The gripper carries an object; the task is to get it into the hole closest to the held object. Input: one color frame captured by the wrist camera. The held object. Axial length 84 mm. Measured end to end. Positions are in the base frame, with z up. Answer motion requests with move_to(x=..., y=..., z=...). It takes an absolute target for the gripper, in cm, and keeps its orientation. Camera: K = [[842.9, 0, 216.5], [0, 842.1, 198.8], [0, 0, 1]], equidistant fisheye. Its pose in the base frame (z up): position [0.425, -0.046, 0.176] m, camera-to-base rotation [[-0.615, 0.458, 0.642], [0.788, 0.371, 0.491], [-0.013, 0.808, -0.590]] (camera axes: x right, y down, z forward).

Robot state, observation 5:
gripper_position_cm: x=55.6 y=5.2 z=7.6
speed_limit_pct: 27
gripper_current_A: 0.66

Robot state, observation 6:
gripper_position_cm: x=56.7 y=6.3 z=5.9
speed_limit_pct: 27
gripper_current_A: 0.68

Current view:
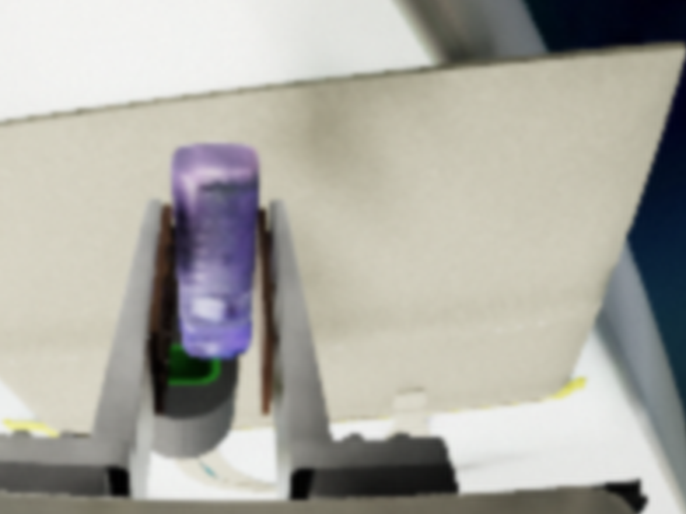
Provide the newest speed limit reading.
27%
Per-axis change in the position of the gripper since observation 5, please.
x=1.1 y=1.1 z=-1.7
